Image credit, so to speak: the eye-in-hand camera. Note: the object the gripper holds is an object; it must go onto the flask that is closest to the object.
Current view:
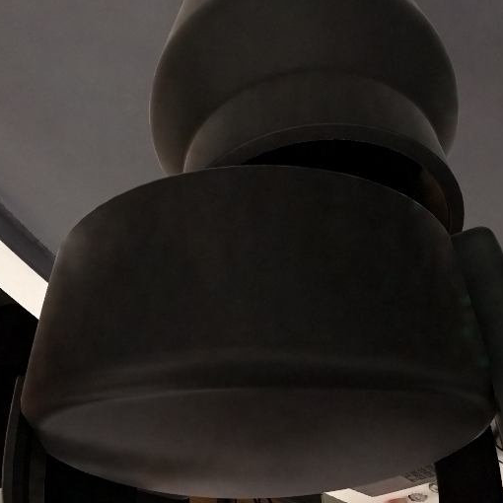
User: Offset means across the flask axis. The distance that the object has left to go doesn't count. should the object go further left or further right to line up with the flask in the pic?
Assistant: further right
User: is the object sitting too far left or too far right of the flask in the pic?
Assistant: too far left
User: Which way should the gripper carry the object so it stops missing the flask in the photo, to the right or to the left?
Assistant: It should carry it to the right.
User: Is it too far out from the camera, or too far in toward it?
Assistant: Too far in toward the camera, 4.4 mm.
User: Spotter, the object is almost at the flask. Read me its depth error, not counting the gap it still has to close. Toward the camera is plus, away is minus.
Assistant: +4.4 mm
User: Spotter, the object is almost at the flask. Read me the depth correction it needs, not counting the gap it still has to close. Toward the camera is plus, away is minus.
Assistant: -4.4 mm
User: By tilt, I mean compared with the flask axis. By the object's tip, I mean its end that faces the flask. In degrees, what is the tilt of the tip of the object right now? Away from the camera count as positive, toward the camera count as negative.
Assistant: -5°
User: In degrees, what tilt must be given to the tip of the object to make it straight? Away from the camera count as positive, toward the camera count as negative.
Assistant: +5°
